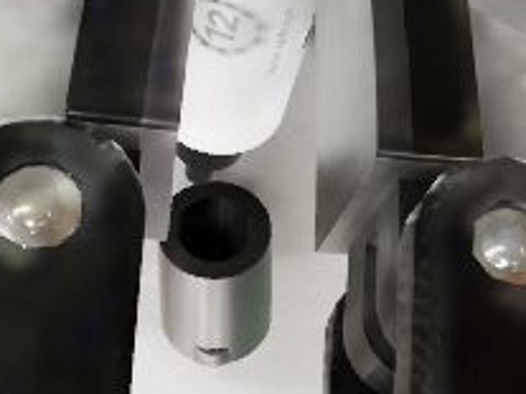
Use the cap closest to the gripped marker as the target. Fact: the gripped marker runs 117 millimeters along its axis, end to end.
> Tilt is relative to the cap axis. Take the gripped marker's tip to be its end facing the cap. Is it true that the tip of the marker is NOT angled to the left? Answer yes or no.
no

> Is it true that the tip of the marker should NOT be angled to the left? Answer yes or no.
yes

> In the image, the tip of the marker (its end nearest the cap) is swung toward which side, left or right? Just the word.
left

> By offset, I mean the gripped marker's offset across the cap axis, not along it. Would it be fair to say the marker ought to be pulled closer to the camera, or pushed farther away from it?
pulled

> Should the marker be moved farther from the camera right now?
No

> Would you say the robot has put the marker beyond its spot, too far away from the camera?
Yes

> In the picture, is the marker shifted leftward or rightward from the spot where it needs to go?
It's shifted leftward.

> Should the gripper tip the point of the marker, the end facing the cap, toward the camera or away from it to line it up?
Toward the camera

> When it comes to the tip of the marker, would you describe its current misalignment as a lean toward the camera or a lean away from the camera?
Away
